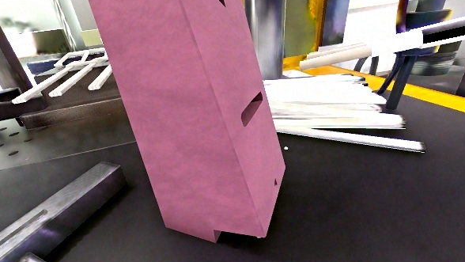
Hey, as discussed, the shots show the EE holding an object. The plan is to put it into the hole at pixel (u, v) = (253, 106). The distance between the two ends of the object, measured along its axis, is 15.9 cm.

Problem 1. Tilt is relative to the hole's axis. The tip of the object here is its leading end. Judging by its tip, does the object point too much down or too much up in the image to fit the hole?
up

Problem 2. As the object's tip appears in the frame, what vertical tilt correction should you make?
Tip tilted down

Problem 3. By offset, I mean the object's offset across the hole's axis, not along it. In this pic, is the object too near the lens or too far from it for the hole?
Too near

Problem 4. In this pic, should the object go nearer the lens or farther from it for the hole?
Farther

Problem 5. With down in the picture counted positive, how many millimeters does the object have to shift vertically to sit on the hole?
10 mm

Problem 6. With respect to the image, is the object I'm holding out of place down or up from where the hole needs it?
up

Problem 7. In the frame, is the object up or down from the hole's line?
It's up from the line in the frame.
